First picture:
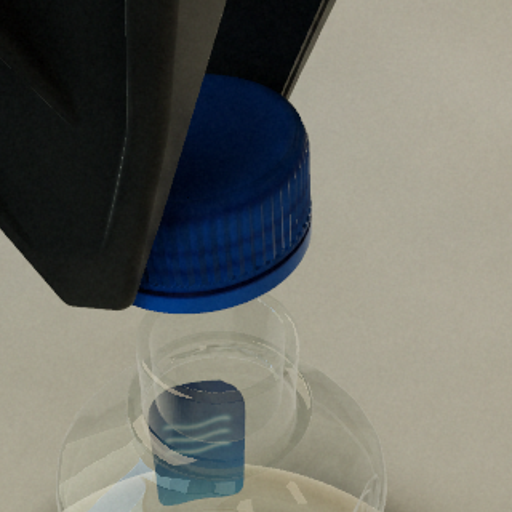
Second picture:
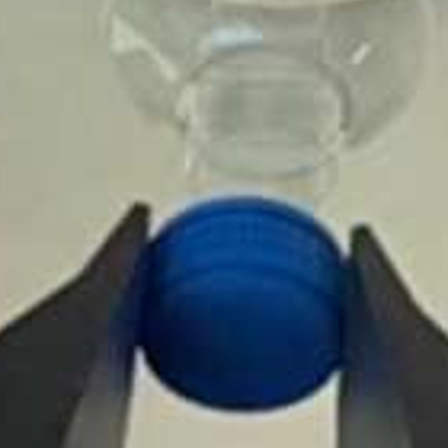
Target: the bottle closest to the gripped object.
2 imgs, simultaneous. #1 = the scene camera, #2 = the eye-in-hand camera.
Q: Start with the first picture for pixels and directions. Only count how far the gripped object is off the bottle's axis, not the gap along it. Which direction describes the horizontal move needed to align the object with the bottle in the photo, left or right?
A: Right

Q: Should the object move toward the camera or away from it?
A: away

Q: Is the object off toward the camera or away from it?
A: toward

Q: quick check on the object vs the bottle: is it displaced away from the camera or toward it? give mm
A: toward the camera, 1.2 mm

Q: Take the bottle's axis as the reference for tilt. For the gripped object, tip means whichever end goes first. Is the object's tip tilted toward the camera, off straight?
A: Yes.

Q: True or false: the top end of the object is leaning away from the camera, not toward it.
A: True

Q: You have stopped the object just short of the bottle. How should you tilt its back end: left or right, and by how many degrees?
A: Right, 3.8°

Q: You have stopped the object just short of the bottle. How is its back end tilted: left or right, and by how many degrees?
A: Left, 3.8°
